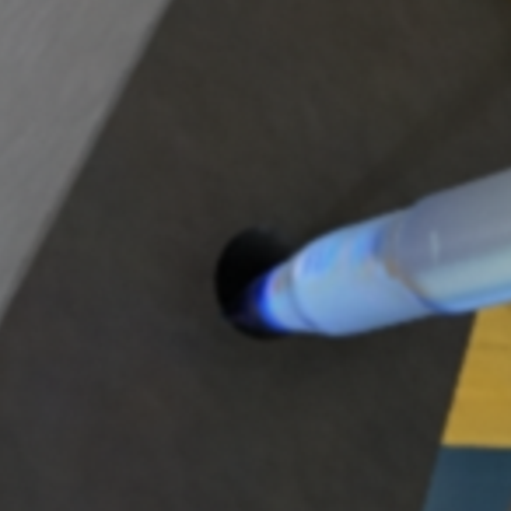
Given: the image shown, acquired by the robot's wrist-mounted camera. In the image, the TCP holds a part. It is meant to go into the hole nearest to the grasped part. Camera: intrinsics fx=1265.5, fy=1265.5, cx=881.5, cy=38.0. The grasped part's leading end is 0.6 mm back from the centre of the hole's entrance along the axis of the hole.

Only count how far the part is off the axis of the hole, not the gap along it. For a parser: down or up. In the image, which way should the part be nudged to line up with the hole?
up
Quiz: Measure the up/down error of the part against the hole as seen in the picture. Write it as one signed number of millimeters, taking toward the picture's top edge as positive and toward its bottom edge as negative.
-1.9 mm
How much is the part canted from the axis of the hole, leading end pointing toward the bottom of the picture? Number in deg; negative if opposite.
0
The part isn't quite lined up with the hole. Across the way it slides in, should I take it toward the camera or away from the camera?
away
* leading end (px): x=223, y=316
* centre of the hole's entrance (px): x=267, y=282
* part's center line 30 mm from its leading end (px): x=460, y=250
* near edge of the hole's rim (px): x=216, y=296
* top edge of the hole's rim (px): x=254, y=226
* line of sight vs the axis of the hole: 39°
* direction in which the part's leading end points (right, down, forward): [-0.87, 0.27, 0.42]
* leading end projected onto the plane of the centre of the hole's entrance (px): x=218, y=317
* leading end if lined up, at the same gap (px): x=272, y=281
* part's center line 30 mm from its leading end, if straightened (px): x=464, y=250
